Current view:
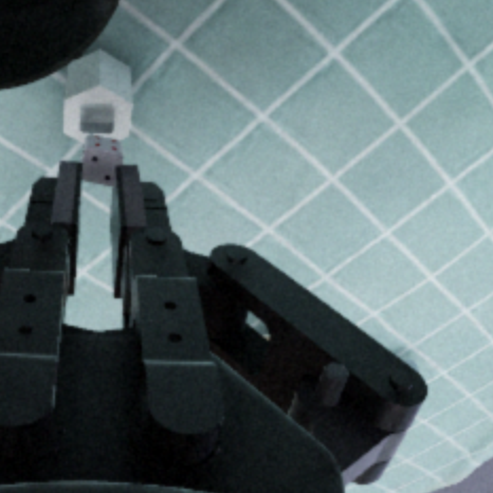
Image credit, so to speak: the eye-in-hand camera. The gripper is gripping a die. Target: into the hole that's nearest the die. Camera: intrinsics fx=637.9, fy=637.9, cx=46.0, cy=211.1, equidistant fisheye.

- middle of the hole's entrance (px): (97,118)
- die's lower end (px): (100,151)
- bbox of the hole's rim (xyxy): [78, 102, 116, 134]
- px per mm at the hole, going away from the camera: 2.5
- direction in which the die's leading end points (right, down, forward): [0.07, -0.51, 0.86]
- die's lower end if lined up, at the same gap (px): (96,168)
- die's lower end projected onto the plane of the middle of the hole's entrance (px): (101,103)
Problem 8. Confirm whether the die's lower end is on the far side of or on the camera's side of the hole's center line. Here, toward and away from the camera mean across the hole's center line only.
camera's side
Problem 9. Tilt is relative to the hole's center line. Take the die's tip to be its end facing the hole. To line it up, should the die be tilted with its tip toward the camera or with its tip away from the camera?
Tilt it 9° with its tip toward the camera.
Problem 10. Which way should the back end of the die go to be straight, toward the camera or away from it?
Away from the camera, by 9°.
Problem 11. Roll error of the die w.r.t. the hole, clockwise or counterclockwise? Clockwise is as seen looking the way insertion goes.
clockwise
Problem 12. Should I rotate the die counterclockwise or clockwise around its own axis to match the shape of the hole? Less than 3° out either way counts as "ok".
counterclockwise
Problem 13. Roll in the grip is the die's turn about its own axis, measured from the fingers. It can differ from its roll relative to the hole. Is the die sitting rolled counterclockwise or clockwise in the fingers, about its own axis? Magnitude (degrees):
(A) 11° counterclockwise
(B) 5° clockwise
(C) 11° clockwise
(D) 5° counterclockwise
C
